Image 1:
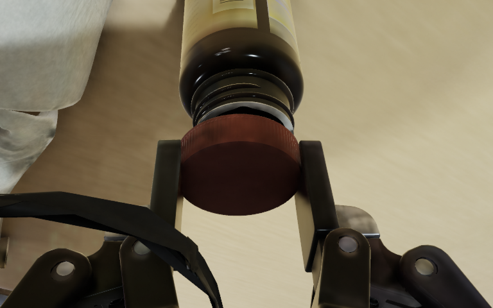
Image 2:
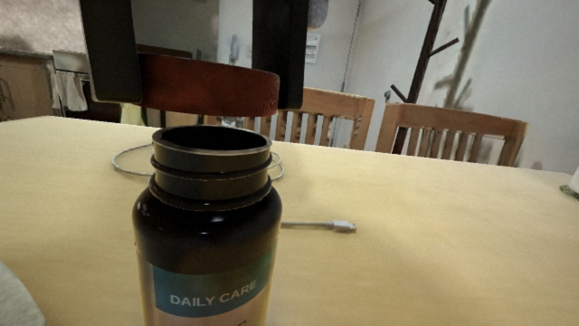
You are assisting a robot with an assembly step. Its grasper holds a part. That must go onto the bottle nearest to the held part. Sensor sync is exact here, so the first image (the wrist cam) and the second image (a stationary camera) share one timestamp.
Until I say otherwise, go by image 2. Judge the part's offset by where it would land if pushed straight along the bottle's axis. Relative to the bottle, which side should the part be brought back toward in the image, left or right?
Right
